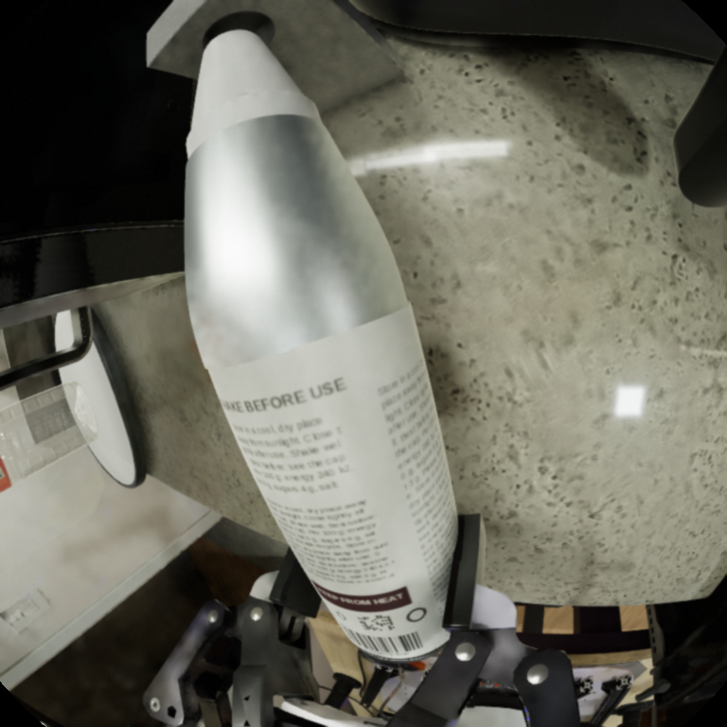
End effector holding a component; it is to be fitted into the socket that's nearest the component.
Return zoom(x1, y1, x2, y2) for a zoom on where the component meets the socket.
zoom(110, 0, 430, 320)
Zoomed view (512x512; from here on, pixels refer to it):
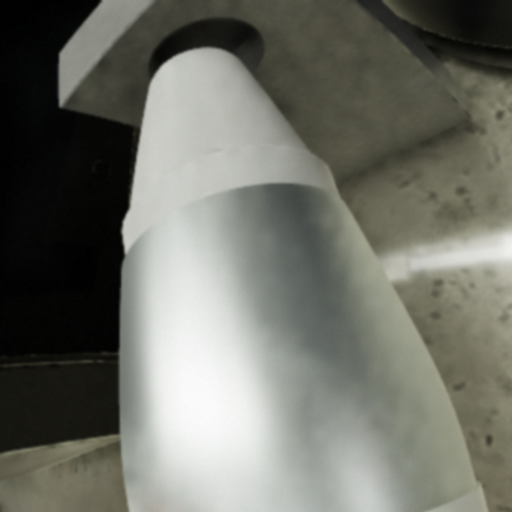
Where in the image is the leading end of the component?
[195, 72]
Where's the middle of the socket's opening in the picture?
[206, 59]
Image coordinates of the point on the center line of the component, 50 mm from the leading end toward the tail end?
[243, 276]
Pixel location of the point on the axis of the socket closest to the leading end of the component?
[210, 78]
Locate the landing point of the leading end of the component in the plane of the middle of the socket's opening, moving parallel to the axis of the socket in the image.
[191, 54]
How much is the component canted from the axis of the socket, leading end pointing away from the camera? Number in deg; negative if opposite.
-3
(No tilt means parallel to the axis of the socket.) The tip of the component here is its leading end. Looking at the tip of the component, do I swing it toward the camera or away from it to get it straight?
Away
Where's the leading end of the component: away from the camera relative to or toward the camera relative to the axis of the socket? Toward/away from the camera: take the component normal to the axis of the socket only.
Toward
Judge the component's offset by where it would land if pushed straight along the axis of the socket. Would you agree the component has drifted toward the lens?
Yes
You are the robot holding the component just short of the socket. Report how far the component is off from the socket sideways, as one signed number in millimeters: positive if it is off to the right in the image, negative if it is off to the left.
-3 mm
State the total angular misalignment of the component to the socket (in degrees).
3°
